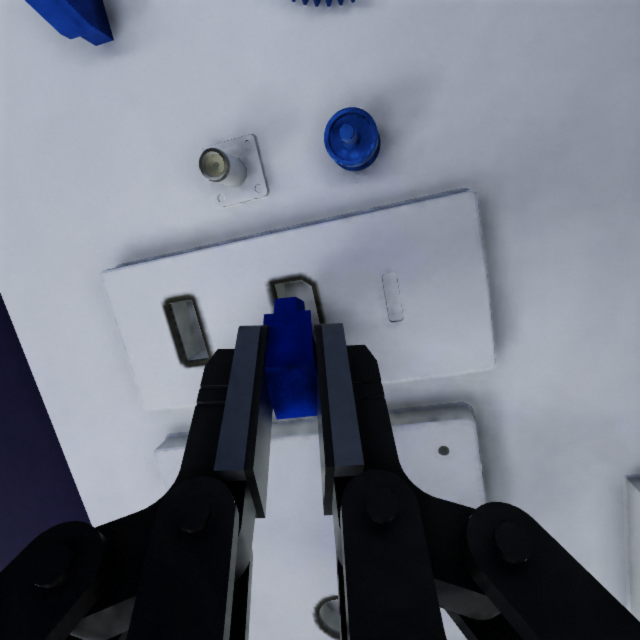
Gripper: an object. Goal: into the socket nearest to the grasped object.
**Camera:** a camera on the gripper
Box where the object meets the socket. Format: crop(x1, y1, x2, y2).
crop(170, 240, 360, 430)
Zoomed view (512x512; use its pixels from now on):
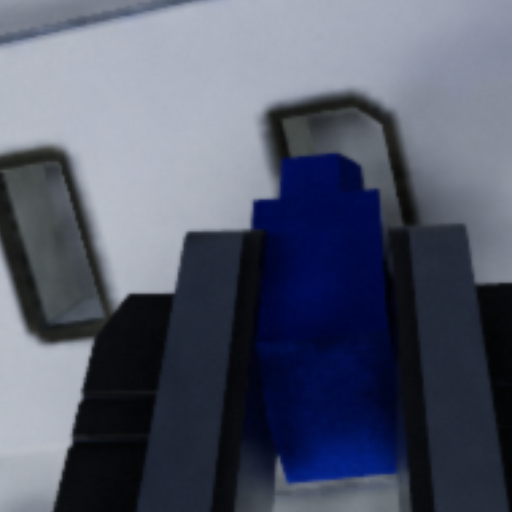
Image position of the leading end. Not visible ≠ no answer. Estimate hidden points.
(331, 213)
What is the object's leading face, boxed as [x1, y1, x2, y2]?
[281, 151, 375, 270]
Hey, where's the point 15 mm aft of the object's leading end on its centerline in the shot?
(333, 320)
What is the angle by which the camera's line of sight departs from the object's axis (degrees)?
43°
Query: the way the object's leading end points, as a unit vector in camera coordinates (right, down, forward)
[-0.06, -0.68, 0.73]
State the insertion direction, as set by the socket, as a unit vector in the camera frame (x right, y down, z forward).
[0.17, -0.25, 0.95]
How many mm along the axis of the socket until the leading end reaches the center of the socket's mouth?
7 mm
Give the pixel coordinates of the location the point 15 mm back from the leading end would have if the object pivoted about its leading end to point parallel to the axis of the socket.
(294, 254)
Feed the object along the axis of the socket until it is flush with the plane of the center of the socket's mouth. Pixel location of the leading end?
(345, 198)
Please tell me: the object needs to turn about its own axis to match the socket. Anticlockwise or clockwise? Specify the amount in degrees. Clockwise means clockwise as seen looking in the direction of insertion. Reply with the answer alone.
Anticlockwise, 8°
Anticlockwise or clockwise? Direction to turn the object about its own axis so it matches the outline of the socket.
Anticlockwise
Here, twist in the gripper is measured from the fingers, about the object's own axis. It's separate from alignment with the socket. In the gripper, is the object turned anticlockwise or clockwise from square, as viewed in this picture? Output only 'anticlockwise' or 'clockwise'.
anticlockwise
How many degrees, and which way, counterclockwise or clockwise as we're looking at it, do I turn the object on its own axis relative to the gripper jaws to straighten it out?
6 degrees clockwise
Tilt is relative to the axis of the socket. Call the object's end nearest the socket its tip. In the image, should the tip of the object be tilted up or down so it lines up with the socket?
down
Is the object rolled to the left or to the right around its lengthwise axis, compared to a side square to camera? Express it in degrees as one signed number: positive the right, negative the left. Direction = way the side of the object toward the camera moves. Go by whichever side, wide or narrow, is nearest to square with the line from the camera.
-8
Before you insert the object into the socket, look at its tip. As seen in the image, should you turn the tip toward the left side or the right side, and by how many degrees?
The right side, 12 degrees
